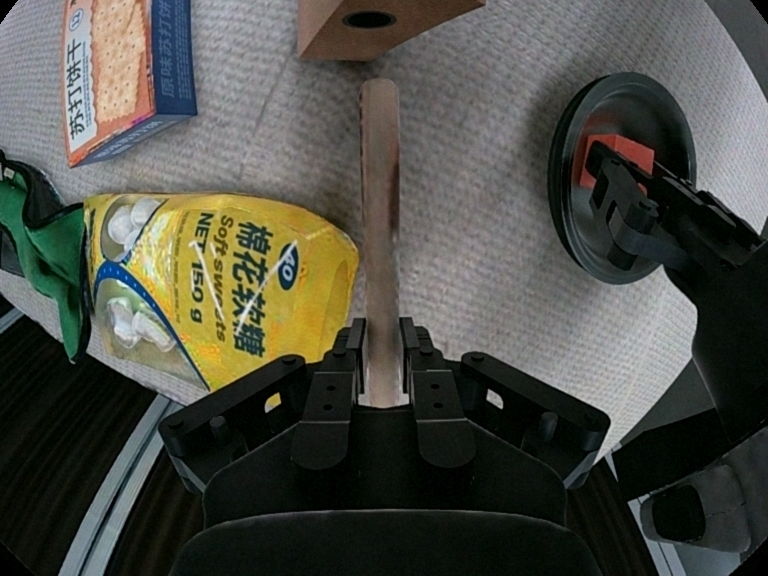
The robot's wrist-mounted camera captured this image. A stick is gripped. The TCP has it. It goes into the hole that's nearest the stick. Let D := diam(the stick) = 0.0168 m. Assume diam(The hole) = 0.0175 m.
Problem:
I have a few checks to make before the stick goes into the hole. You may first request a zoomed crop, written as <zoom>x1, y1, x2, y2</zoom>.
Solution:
<zoom>260, 0, 550, 290</zoom>
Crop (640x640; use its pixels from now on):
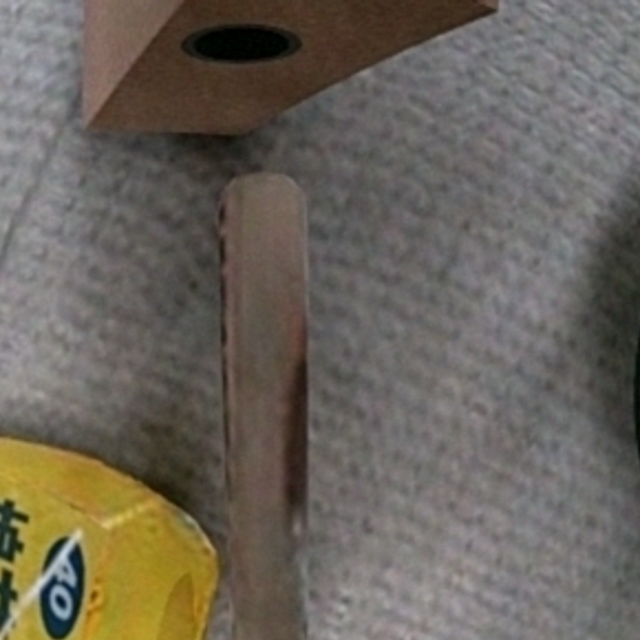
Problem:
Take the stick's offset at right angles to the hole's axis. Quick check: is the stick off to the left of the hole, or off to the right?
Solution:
It's off to the right.
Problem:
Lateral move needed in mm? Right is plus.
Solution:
-4 mm
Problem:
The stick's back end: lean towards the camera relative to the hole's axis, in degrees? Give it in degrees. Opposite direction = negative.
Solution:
5
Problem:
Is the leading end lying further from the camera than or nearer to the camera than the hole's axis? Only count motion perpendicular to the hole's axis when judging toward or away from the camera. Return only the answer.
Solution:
Further
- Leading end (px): (261, 180)
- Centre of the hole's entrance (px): (241, 45)
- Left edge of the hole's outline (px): (192, 46)
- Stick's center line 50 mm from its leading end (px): (265, 430)
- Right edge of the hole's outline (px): (290, 45)
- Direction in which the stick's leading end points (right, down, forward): [-0.01, -0.93, -0.36]
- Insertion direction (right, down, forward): [-0.01, -0.90, -0.44]
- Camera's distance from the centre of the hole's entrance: 14.4 cm
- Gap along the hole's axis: 26 mm
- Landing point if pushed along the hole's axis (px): (260, 59)
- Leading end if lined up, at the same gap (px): (242, 173)
